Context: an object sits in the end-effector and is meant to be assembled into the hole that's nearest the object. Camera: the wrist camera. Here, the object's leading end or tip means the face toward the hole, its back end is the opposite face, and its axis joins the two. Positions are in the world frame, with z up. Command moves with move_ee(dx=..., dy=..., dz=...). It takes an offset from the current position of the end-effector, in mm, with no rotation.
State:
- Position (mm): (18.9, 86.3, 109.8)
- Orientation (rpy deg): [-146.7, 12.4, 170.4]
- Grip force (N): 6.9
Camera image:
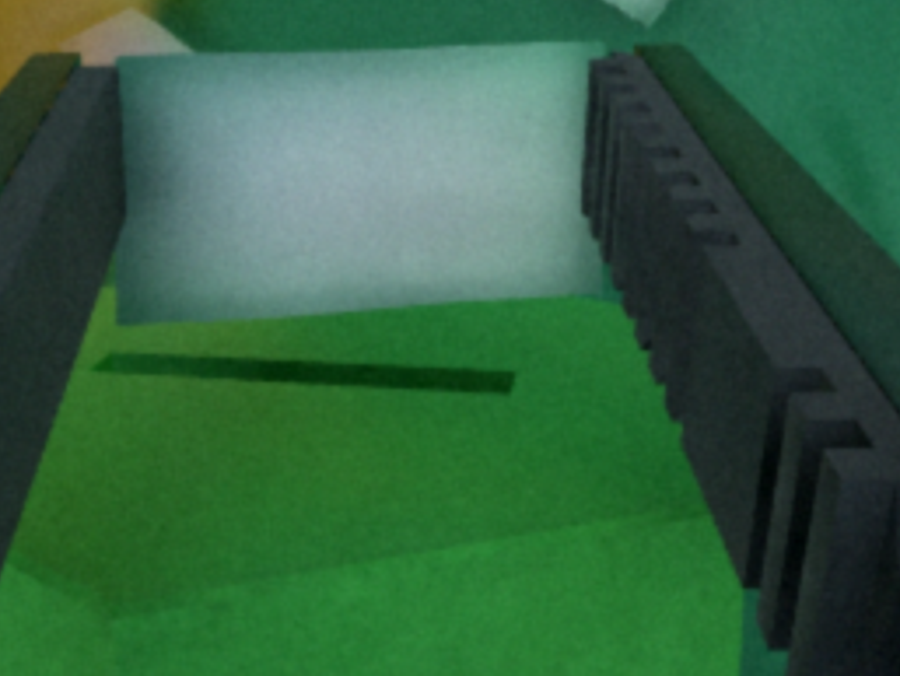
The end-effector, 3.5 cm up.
move_ee(dx=0.0, dy=0.0, dz=35.0)
